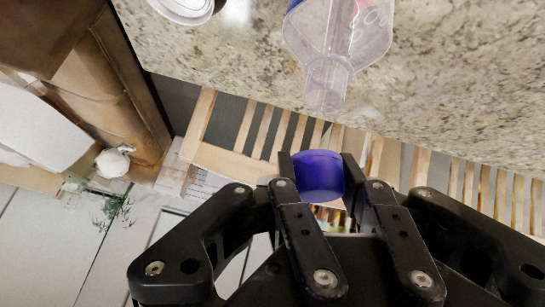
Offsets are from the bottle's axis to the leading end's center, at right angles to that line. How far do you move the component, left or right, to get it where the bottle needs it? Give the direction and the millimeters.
1.7 mm left
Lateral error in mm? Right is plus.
1.7 mm
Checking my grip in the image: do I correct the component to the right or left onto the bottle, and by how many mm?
Left, 1.7 mm
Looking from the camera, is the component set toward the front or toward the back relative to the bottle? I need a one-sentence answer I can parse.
It is set toward the back.
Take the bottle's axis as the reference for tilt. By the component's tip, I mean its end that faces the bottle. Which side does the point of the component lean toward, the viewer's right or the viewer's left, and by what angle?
The viewer's left, 13.1°
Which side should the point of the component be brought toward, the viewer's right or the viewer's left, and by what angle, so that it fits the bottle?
The viewer's right, 13.1°
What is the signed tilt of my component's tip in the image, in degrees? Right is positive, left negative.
-13.1°
